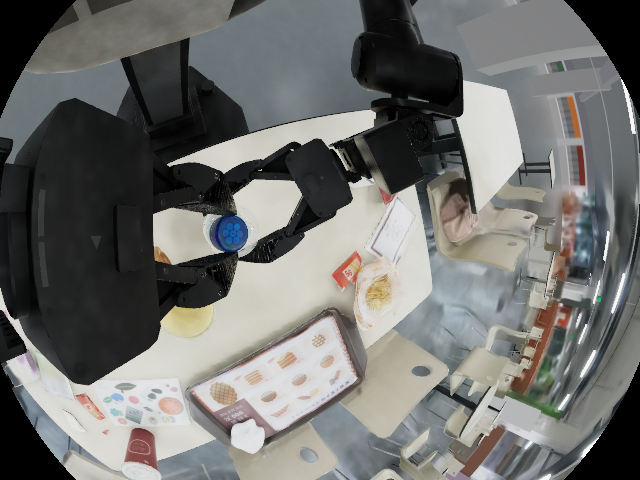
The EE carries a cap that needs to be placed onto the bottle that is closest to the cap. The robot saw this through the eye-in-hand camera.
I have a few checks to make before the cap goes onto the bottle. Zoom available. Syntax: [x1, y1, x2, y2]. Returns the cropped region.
[160, 190, 260, 290]
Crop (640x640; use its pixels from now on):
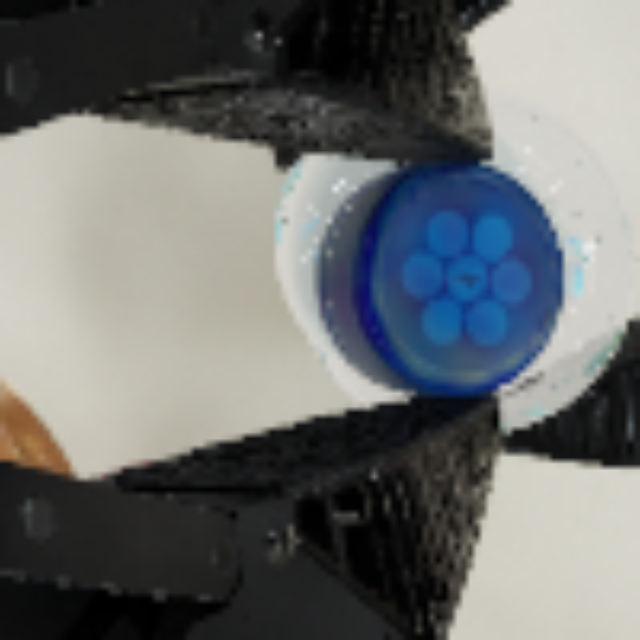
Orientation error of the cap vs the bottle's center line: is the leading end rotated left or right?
Left
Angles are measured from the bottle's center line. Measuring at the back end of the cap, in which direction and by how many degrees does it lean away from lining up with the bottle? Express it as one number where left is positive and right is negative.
-16°
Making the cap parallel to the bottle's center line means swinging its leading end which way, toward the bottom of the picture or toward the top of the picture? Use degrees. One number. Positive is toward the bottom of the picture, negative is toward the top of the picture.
-3
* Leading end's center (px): [419, 280]
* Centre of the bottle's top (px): [498, 275]
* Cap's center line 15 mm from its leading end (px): [462, 278]
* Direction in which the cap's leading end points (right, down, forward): [-0.71, -0.01, 0.71]
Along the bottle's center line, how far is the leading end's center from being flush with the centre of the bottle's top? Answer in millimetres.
Unclear when looking along the axis: probably 8 to 32 mm. A look from the side would settle it.
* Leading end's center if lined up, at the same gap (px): [512, 280]
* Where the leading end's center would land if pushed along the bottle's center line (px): [410, 275]
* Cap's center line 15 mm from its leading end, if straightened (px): [431, 286]
